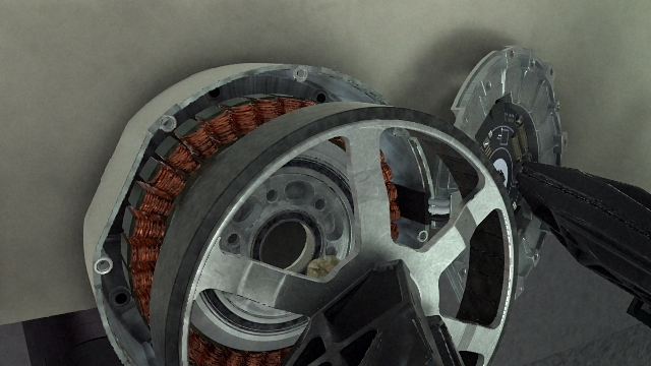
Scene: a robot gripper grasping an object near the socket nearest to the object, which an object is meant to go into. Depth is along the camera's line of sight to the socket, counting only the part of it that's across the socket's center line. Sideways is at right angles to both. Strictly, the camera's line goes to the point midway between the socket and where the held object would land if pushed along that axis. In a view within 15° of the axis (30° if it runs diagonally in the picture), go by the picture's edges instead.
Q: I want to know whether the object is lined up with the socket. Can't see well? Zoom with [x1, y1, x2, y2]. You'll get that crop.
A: [210, 170, 360, 320]
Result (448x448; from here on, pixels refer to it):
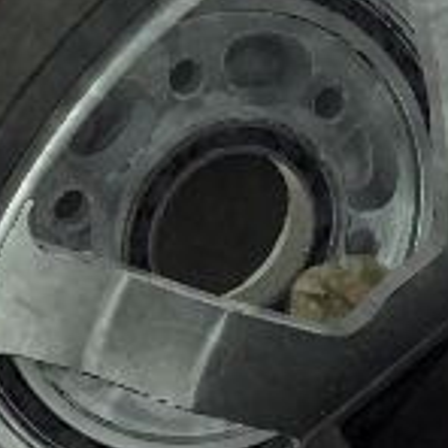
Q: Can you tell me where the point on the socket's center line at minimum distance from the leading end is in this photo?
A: [283, 270]
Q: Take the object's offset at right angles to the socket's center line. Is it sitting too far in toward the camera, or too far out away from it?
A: Too far out away from it
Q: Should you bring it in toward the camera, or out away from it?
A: In toward the camera
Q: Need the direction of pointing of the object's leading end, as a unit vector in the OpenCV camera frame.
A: [-0.47, -0.20, 0.86]
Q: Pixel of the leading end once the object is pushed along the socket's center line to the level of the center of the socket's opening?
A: [271, 260]
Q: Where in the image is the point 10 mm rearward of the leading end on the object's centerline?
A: [378, 339]
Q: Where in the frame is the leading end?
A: [321, 297]
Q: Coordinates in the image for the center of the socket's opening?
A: [235, 235]
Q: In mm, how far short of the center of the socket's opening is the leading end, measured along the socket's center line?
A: 9.5 mm
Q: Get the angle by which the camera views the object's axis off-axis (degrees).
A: 34.3
